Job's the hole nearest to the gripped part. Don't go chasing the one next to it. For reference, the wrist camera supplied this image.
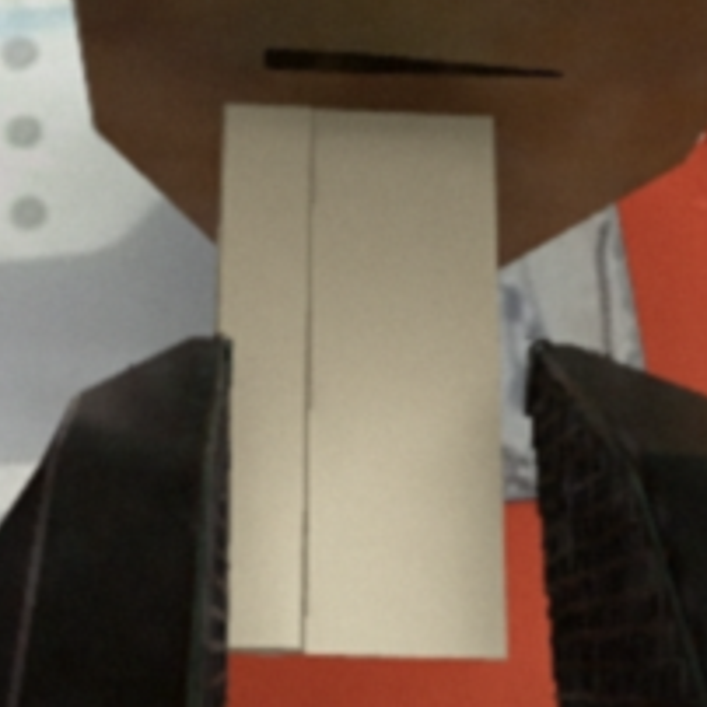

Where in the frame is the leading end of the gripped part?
[359, 112]
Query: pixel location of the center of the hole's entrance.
[414, 66]
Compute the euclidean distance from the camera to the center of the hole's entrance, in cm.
11.3 cm
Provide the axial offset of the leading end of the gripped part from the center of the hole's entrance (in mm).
1.9 mm
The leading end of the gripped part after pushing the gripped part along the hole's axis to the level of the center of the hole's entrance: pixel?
[359, 87]
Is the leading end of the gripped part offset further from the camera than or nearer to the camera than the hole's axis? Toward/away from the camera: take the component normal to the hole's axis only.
further
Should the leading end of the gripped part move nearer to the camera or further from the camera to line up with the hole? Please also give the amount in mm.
nearer, 3.2 mm
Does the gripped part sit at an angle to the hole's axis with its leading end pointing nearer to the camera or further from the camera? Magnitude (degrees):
further, 2 degrees
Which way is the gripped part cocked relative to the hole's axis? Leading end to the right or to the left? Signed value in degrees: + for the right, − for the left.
-1
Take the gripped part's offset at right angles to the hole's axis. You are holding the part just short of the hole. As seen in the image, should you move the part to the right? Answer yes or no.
Yes
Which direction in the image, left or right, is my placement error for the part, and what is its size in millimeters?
Left, 3.9 mm
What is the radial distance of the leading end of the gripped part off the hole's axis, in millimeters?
5.0 mm
